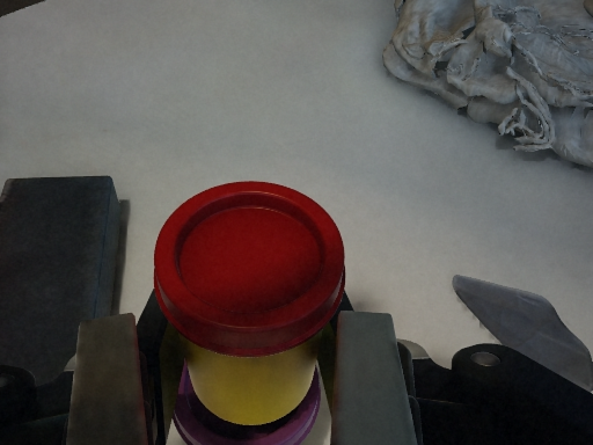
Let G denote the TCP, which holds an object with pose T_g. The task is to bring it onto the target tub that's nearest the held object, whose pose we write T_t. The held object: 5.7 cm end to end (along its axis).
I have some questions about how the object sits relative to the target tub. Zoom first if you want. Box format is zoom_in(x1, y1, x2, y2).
zoom_in(90, 125, 410, 445)
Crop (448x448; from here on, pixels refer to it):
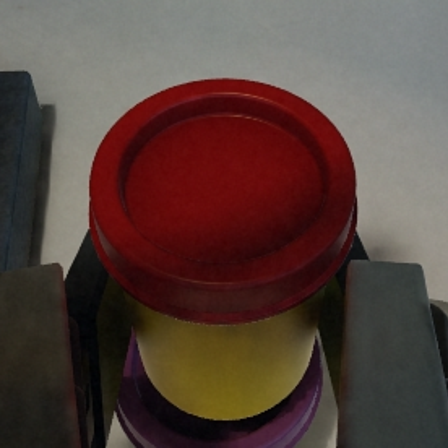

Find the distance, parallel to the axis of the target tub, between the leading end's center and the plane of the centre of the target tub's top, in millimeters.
14.3 mm

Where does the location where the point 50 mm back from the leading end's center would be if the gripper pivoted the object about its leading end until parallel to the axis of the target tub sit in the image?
x=223, y=192

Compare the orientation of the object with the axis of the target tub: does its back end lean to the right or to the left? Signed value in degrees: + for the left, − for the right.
0

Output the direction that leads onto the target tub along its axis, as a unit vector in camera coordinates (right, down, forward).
[-0.05, 0.66, 0.75]

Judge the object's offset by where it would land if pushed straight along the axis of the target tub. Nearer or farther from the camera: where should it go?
farther

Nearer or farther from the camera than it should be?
nearer

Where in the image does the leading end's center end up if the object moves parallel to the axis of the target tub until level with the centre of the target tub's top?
x=227, y=368

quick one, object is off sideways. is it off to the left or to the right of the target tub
to the right

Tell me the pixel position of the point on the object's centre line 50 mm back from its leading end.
x=224, y=196

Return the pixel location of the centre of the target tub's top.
x=217, y=355

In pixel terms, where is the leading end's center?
x=227, y=338
